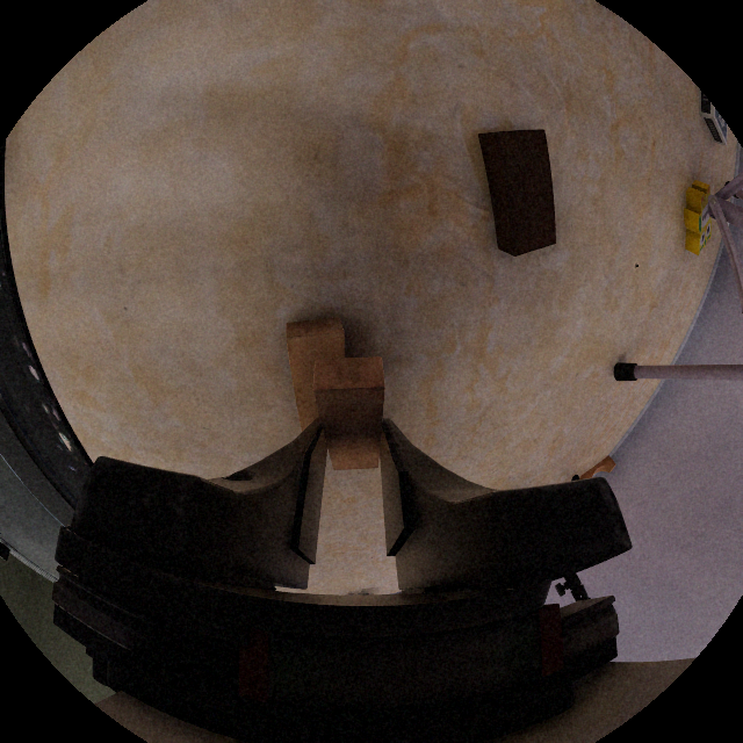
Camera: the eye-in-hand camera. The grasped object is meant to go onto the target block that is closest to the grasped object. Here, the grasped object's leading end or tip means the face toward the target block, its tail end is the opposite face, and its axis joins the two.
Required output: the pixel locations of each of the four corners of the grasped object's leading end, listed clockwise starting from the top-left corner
(314, 358), (381, 355), (376, 445), (333, 447)
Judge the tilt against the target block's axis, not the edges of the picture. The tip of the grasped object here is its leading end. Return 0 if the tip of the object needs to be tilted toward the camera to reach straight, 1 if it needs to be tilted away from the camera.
1
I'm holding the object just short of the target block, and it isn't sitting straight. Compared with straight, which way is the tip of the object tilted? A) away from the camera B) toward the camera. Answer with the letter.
B
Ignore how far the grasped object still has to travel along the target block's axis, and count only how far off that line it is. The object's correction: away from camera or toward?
Toward the camera.
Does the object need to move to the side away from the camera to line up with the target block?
No
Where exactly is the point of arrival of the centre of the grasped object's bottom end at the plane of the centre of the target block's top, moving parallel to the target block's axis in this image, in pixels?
(348, 397)
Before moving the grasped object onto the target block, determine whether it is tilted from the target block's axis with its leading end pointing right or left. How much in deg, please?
Right, 11 degrees
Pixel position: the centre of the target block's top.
(321, 401)
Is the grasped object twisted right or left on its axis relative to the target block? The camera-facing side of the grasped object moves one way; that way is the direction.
Left
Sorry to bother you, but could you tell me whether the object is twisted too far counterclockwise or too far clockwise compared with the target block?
Counterclockwise
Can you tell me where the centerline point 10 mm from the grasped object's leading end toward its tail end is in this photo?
(352, 430)
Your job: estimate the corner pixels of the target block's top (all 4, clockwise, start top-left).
(284, 337), (345, 330), (348, 446), (305, 453)
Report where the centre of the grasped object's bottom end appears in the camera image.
(352, 411)
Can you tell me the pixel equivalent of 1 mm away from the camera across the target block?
1.5
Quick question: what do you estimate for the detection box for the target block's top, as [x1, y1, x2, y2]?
[284, 330, 348, 453]
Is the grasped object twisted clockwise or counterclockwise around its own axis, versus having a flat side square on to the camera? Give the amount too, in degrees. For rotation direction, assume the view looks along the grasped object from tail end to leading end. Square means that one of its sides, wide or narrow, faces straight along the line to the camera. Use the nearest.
Counterclockwise, 1 degree
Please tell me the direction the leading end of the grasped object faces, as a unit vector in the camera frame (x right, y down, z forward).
[-0.07, -0.76, 0.64]
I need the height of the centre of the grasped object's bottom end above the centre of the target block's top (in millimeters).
10.4 mm
